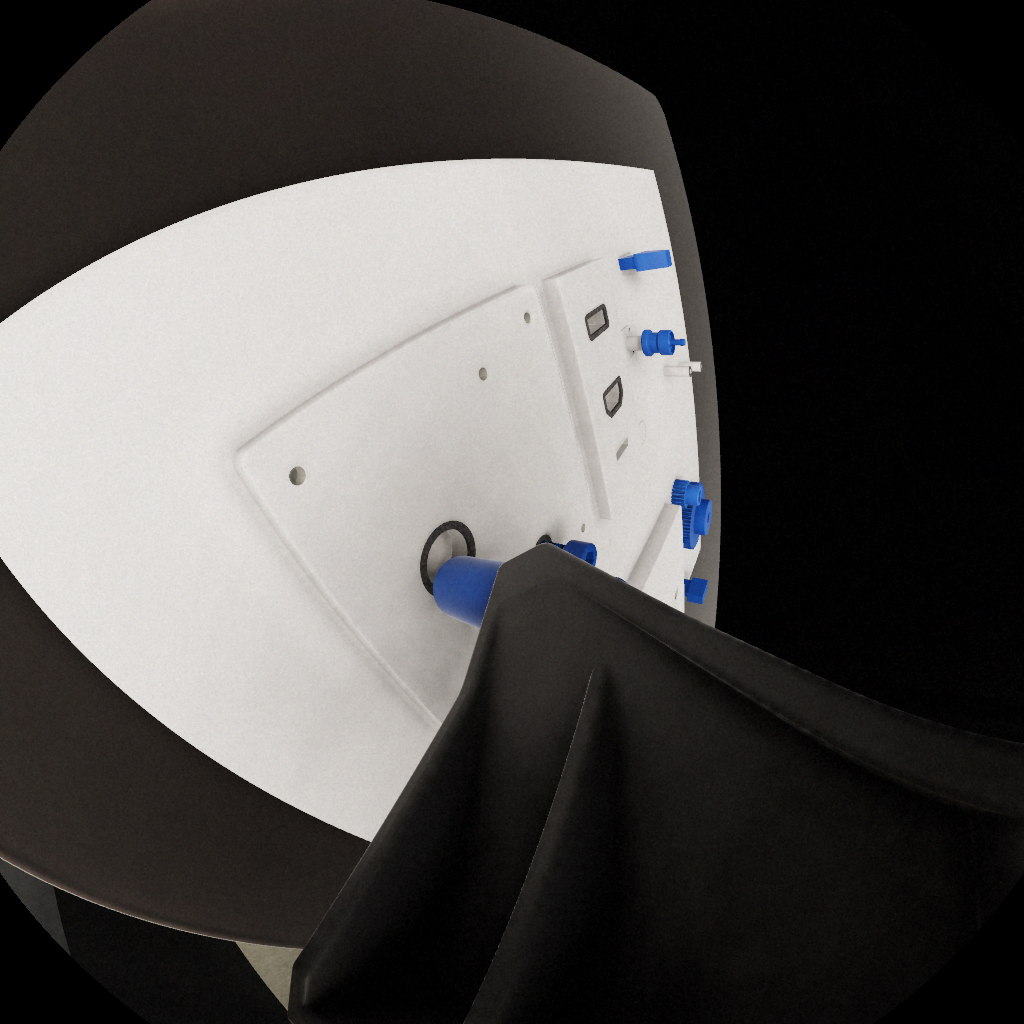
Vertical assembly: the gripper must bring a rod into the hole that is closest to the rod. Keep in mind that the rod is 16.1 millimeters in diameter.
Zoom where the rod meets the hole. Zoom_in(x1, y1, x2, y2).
zoom_in(370, 500, 530, 660)
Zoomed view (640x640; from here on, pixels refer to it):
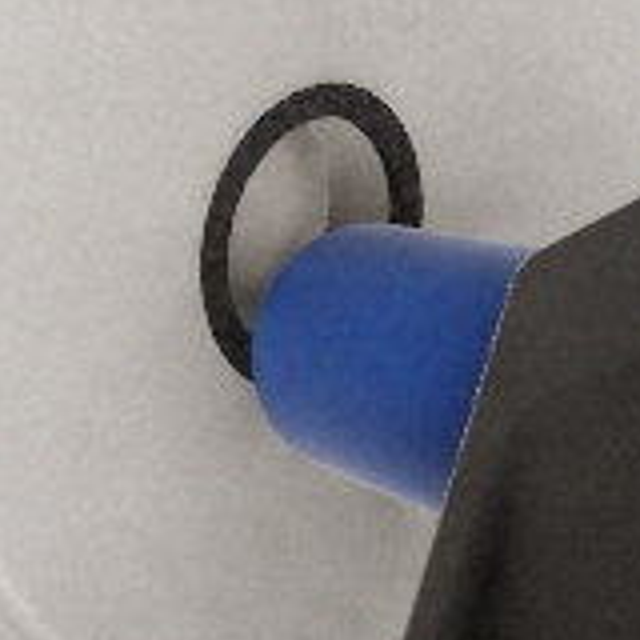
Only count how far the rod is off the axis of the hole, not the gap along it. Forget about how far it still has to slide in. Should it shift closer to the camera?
No
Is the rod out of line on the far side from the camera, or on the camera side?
On the camera side, 3.7 mm.
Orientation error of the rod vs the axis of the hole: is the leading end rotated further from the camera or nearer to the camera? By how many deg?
Further, 20°
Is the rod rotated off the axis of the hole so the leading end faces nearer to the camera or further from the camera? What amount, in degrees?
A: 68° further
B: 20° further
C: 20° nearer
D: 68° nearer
B
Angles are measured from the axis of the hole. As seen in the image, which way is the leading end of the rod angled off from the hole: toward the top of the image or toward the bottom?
bottom
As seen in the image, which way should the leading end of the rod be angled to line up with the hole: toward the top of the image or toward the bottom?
top
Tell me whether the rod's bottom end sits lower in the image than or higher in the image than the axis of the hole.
Lower
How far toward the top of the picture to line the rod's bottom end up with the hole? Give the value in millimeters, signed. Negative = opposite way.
6.0
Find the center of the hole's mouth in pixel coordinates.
(318, 239)
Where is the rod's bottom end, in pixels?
(363, 348)
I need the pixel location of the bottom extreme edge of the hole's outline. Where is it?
(282, 359)
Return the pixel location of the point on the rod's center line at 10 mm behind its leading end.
(446, 371)
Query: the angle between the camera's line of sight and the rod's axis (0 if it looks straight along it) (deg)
30°
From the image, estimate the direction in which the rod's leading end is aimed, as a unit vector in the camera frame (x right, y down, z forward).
[-0.58, 0.01, 0.81]
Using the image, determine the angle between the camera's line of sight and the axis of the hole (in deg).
48°
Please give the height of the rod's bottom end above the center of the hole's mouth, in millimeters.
9.7 mm
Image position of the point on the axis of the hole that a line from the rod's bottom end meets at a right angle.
(424, 269)
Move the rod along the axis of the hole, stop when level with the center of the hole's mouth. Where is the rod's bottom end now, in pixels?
(258, 312)
